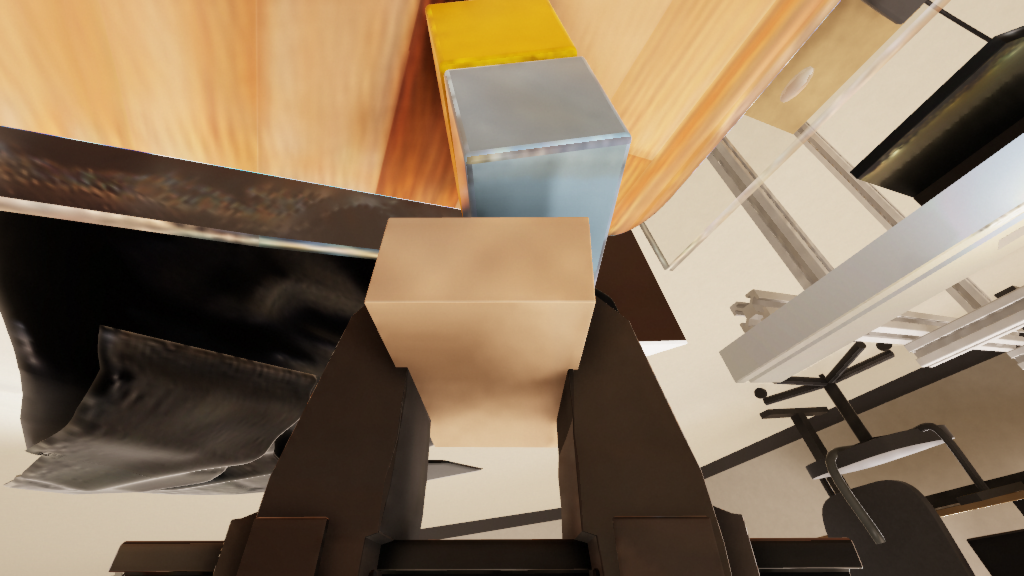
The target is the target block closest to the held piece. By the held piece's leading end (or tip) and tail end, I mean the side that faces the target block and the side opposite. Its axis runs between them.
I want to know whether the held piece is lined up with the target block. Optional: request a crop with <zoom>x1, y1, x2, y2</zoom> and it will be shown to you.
<zoom>140, 0, 710, 570</zoom>
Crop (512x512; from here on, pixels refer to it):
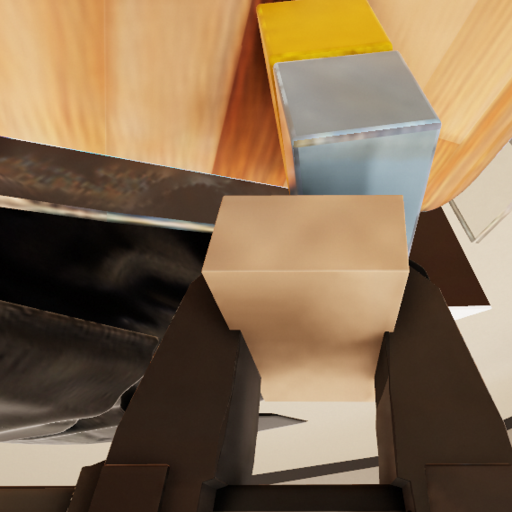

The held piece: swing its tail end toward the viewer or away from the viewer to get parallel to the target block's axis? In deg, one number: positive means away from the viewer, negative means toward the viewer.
2

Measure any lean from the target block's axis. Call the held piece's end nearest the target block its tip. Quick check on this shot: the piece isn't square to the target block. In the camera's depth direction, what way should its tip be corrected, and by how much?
Toward the camera, 2°

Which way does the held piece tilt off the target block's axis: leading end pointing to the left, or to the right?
right

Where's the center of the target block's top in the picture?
(361, 237)

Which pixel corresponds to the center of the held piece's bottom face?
(319, 291)

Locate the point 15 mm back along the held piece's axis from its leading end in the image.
(317, 355)

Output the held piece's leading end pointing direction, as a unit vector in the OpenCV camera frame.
[0.01, -0.80, 0.59]

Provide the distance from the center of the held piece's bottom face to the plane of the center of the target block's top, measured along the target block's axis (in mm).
12.5 mm

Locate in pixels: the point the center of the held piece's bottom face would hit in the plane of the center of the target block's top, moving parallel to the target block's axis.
(310, 248)
